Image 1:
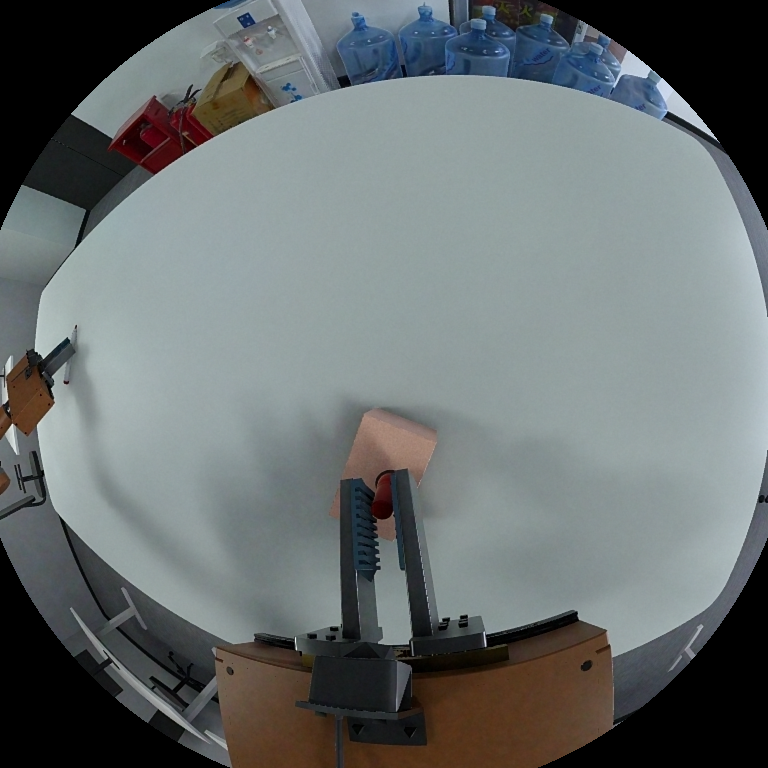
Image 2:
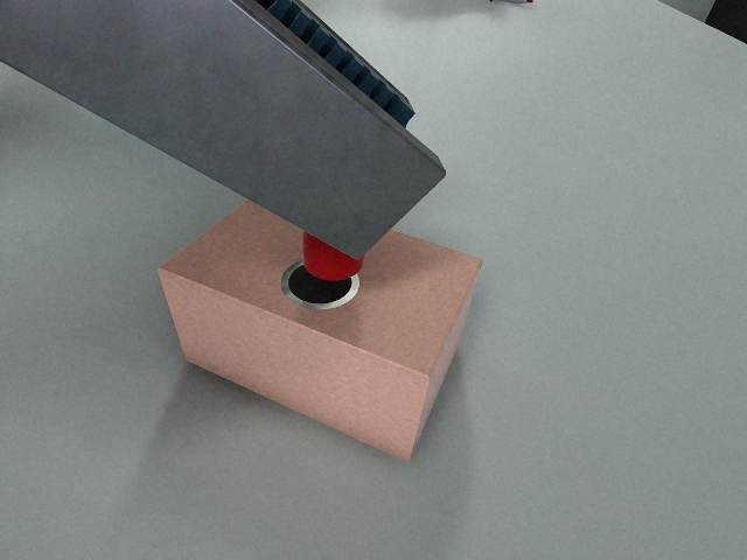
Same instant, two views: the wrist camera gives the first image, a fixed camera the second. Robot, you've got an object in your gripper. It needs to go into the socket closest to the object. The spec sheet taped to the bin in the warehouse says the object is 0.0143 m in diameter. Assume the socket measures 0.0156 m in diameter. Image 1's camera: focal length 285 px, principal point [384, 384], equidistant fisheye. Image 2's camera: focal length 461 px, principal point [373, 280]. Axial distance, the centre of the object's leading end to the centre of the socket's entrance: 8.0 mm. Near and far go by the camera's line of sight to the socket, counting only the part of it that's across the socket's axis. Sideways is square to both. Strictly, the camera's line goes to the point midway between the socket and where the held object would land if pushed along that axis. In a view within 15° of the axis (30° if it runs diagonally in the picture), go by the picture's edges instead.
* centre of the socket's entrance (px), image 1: [391, 485]
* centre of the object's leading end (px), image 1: [391, 484]
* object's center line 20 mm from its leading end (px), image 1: [385, 499]
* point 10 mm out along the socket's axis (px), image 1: [388, 491]
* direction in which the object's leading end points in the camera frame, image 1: [0.16, -0.03, 0.99]
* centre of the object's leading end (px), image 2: [333, 260]
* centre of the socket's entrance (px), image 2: [320, 281]
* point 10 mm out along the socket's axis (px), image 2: [320, 249]
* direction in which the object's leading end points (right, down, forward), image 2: [-0.05, 0.73, 0.68]
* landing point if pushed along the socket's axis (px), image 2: [333, 285]
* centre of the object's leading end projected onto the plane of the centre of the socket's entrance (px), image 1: [393, 479]
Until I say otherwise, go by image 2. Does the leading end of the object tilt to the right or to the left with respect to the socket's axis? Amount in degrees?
right, 1.0°
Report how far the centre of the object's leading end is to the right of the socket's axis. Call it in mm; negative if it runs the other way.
+3.2
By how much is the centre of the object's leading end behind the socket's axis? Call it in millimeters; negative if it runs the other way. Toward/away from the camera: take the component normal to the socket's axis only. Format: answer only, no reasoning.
-1.6
